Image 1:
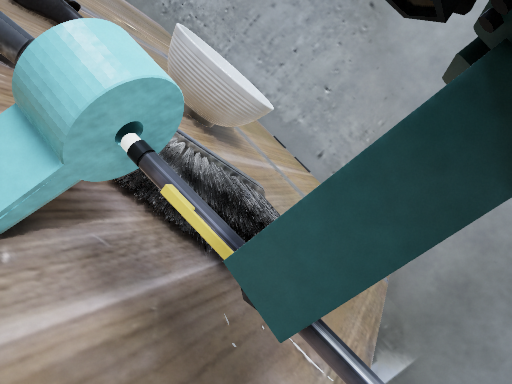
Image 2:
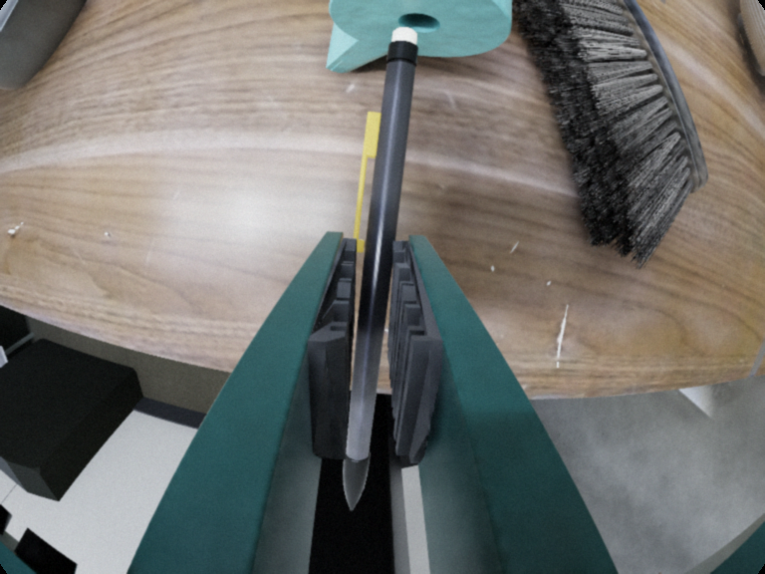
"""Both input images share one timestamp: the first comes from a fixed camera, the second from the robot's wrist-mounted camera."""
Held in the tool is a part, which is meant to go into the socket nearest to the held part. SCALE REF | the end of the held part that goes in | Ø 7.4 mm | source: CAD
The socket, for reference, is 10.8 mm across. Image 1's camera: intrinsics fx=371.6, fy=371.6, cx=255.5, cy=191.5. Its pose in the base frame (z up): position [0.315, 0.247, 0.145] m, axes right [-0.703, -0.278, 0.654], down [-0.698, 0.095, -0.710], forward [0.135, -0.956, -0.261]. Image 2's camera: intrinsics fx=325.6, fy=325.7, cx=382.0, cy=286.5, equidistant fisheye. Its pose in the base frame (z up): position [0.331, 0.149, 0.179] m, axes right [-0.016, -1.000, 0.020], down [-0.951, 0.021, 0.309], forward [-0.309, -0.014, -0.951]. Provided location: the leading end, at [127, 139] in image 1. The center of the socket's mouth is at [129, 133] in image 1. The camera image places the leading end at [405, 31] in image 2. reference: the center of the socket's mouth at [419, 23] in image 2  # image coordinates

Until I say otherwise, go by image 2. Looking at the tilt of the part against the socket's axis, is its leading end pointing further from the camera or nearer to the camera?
further
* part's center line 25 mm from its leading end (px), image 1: [176, 189]
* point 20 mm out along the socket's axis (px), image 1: [164, 174]
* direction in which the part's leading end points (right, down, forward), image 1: [-0.70, -0.66, 0.27]
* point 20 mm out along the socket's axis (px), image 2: [410, 91]
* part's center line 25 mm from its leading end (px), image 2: [394, 118]
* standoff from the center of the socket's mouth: 3.0 mm
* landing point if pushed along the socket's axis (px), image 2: [406, 22]
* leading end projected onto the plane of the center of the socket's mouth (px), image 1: [122, 133]
